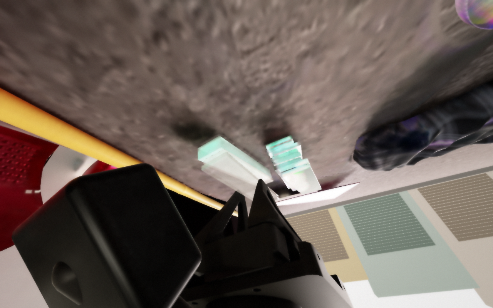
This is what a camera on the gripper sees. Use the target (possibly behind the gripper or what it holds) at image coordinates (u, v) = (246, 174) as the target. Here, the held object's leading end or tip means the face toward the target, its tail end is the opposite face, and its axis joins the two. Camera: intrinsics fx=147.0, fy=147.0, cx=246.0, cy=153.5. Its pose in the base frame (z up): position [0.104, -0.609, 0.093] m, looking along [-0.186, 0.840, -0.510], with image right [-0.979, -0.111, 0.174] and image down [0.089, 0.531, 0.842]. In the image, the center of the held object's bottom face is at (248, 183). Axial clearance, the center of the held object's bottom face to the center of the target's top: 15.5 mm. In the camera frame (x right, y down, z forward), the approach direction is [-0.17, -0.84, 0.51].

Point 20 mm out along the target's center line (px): (249, 189)
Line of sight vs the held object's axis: 59°
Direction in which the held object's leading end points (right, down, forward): [-0.15, -0.72, 0.68]
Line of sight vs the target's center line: 67°
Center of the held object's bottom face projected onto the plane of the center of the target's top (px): (245, 171)
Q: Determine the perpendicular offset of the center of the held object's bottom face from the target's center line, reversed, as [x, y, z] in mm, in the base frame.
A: [-1.5, 8.7, 0.0]
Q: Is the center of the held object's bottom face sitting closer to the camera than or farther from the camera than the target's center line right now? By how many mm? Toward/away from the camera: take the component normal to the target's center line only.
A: Hard to tell from this view: probably between 16 mm closer and 2 mm closer. I'd look again from closer, or from another side.
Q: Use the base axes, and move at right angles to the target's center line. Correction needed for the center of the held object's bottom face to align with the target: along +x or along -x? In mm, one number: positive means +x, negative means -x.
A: -1
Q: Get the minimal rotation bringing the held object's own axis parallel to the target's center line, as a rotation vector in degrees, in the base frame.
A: [-12, -2, 0]
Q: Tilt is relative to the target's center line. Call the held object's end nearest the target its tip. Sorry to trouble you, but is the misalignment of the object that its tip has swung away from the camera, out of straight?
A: Yes
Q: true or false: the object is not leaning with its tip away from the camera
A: false
